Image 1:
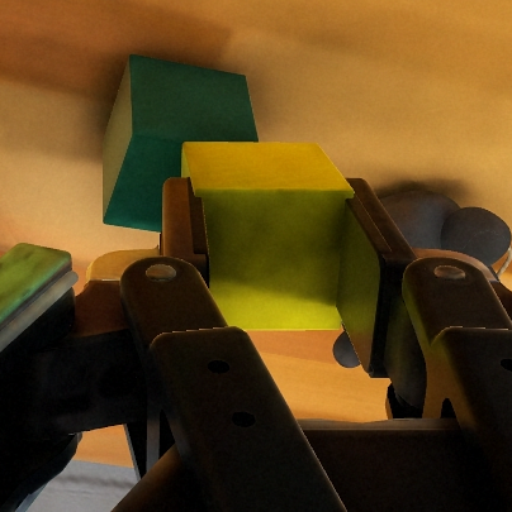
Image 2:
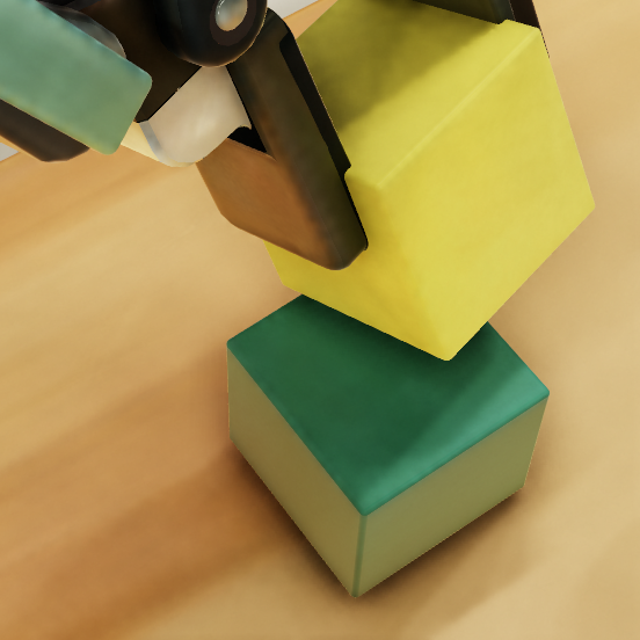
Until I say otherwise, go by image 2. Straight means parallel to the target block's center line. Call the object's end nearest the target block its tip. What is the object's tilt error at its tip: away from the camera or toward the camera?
The tip is off by 14° toward the camera.
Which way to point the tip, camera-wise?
Away from the camera.
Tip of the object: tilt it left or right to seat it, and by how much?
Left by 21°
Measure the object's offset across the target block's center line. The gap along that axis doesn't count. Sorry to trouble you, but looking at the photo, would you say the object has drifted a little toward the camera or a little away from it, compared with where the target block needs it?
away
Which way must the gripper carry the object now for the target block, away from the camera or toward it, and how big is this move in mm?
Toward the camera, 13.6 mm.
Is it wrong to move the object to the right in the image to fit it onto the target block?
Yes
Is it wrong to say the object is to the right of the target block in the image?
No
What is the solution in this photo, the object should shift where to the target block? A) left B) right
A
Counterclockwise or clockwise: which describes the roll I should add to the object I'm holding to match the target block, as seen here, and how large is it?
Clockwise, 13°.
